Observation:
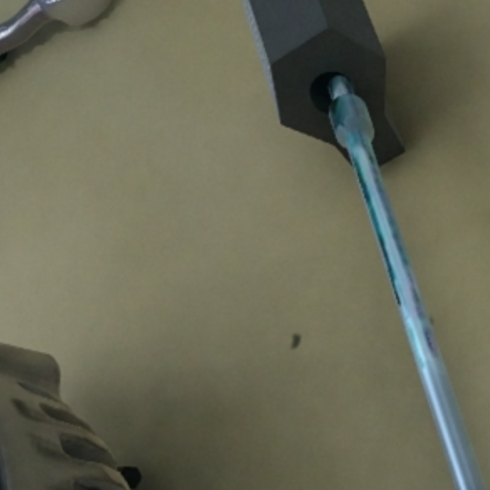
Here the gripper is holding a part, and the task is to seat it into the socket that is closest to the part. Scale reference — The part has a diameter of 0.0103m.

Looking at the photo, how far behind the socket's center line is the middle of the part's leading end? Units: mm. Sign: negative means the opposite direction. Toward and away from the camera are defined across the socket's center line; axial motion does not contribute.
-3.1
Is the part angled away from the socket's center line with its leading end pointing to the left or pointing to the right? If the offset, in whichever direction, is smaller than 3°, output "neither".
neither
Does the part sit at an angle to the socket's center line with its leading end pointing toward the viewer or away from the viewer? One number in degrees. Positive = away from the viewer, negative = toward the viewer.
-1
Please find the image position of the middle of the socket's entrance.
[332, 93]
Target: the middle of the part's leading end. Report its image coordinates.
[339, 84]
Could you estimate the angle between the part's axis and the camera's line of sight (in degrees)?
39°
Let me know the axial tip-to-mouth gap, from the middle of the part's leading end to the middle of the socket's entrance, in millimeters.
1.2 mm
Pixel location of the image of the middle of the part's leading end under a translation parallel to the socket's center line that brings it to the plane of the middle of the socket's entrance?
[337, 81]
